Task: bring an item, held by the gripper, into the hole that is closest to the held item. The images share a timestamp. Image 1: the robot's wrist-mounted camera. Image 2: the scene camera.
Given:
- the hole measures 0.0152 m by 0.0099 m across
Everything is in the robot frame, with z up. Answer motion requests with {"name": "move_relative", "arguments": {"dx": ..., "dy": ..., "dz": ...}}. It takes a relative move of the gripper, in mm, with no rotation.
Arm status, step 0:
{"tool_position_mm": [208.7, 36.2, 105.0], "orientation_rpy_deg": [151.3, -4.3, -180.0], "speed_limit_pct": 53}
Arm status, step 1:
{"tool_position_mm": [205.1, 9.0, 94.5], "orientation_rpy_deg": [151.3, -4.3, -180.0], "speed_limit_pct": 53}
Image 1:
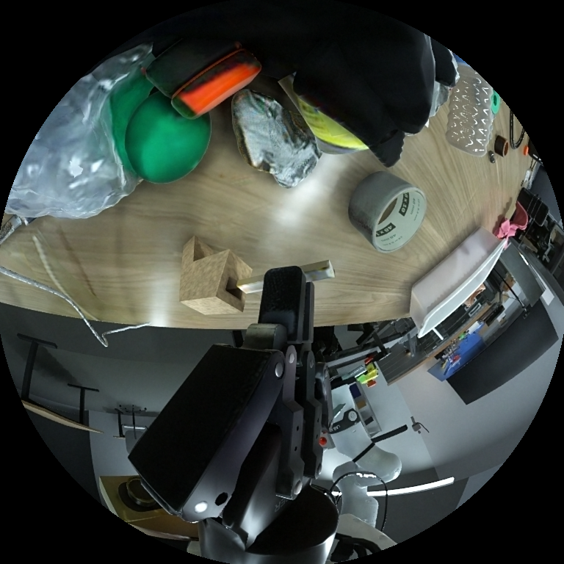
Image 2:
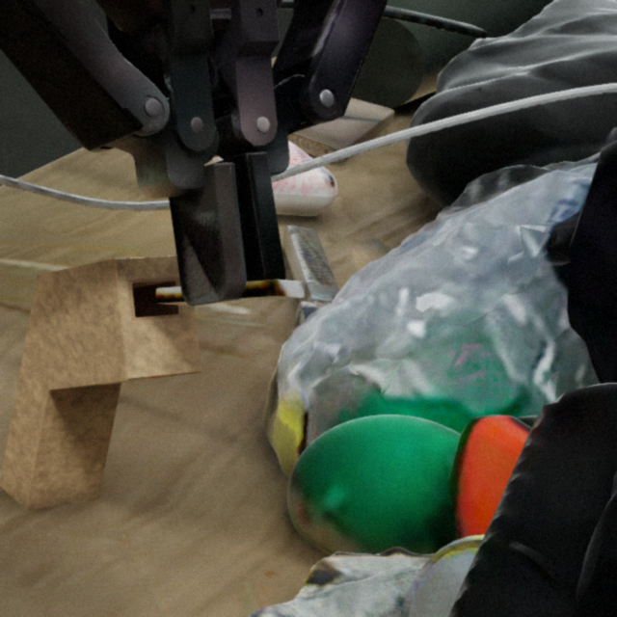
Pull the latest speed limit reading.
53%
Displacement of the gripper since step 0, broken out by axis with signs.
[-3.6, -27.2, -10.5]
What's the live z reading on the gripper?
94.5
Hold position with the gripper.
{"name": "move_relative", "arguments": {"dx": 0.0, "dy": 0.0, "dz": 0.0}}
